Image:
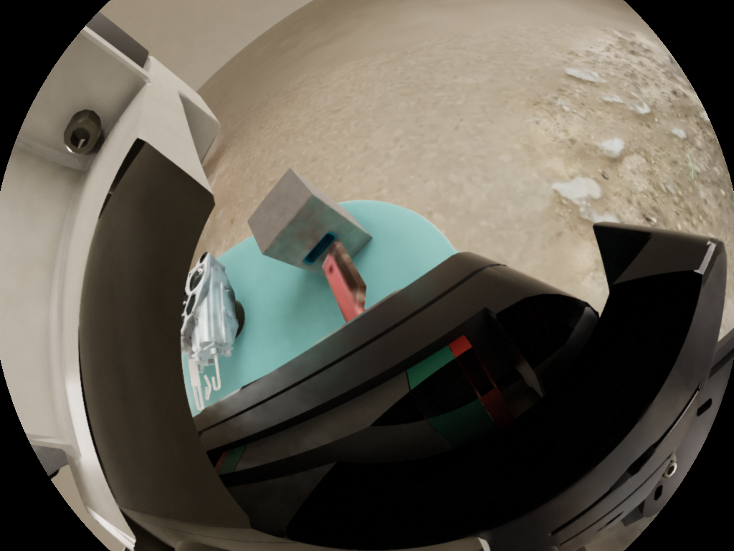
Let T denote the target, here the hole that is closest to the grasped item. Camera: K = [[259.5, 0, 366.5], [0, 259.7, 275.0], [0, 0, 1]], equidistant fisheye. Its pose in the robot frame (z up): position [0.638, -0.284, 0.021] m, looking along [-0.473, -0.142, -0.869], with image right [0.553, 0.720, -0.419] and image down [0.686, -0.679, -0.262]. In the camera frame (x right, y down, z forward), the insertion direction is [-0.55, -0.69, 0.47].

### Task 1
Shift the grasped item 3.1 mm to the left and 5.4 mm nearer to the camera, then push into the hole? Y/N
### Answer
No. Tilt the grasped item's rear end 7° to the right and 3° further from the camera, pivoting on its leading end. Roll it 22° clockwise, as seen from its rear end. Then make that move, and push it straight in.
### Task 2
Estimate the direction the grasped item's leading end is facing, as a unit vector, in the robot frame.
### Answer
[-0.99, 0.11, -0.08]
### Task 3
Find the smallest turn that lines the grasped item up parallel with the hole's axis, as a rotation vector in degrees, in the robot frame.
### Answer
[0, 4, 7]
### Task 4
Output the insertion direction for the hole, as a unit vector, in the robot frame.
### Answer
[-1.00, 0.00, 0.00]
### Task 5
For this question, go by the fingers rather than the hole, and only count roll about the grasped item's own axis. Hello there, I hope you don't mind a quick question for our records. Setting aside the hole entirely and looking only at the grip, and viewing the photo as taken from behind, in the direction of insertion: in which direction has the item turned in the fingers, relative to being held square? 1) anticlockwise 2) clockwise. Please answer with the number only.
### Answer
1
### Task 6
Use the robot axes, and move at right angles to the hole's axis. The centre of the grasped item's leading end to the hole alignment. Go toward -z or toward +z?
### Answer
+z
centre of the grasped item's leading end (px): (330, 253)
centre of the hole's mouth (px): (319, 248)
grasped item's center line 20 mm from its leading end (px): (345, 281)
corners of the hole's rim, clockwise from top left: (327, 232), (336, 237), (312, 263), (303, 260)
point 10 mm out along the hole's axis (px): (328, 261)
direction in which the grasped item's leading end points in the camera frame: [-0.43, -0.74, 0.52]
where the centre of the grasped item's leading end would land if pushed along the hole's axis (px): (328, 250)
